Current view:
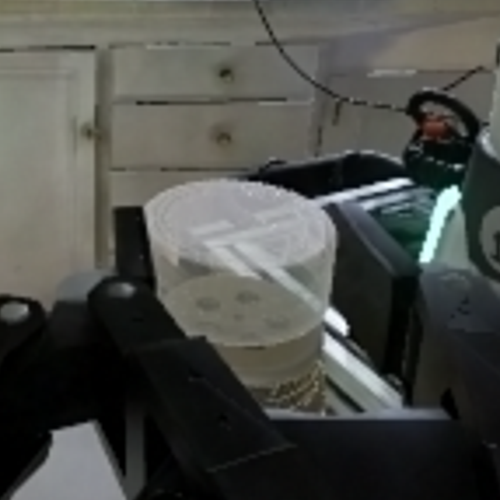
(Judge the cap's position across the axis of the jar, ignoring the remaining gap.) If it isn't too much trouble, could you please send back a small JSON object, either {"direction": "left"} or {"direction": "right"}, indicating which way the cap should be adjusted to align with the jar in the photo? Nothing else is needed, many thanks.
{"direction": "right"}
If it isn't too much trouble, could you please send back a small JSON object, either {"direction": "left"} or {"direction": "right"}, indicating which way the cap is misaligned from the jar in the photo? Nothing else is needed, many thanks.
{"direction": "left"}
